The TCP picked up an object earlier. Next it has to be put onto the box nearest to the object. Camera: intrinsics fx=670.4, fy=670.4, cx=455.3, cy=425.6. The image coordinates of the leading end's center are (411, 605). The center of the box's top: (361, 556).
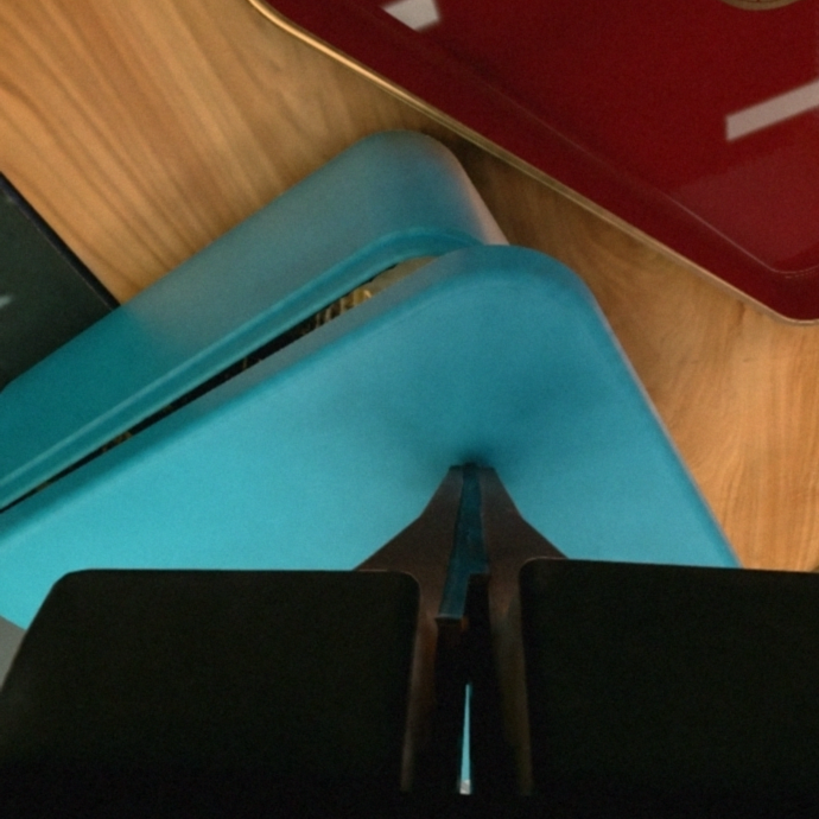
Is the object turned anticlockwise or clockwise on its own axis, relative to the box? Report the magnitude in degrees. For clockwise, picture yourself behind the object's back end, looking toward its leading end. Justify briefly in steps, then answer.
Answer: Across its leading end, its midline runs from (197, 687) to (704, 494)
Matched to the box, that would run from (192, 684) to (706, 499)
So it's rolled about 1° anticlockwise
Final answer: Anticlockwise, 1°

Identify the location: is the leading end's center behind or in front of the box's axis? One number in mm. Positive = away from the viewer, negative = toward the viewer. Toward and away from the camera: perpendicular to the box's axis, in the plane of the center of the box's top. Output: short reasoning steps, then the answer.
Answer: Leading end at (411, 605), box at (361, 556)
Gap along the axis ≈ 25.3 mm
Pushed straight on, it lands at (402, 537)
Its miss has a component of 13.1 px toward the viewer
Scale that way ≈ 1.66 px/mm
Offset = 13.1 / 1.66 = 7.9 mm
Final answer: -7.9

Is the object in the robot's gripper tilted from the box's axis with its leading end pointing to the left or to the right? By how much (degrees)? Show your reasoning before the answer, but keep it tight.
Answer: Leading end at (411, 605)
10 mm back along its center line: (410, 634)
If it were straight, that would be at (416, 635)
The difference has a component of 5.7 px to the left
At about 3.37 px/mm, that's 5.7 / 3.37 = 1.7 mm
Its back end leans asin(1.7 / 10) = 10° that way, so its leading end points to the right
Final answer: Right, 10°

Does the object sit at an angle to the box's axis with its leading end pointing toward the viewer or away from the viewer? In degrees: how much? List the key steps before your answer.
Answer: If it were straight, the object would be seen about 62° from end-on
It's seen about 55° from end-on
Its back end leans 62 - 55 = 7° toward the viewer, so its leading end points away from the viewer
Final answer: Away, 7°

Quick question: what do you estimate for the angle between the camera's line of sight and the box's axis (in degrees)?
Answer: 57°

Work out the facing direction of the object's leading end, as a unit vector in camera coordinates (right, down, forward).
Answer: [0.00, -0.64, 0.76]

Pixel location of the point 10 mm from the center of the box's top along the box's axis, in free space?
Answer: (363, 581)

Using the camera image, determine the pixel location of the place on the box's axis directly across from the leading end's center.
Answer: (367, 624)

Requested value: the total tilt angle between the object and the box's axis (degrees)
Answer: 12°

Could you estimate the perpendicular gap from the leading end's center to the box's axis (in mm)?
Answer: 16.4 mm
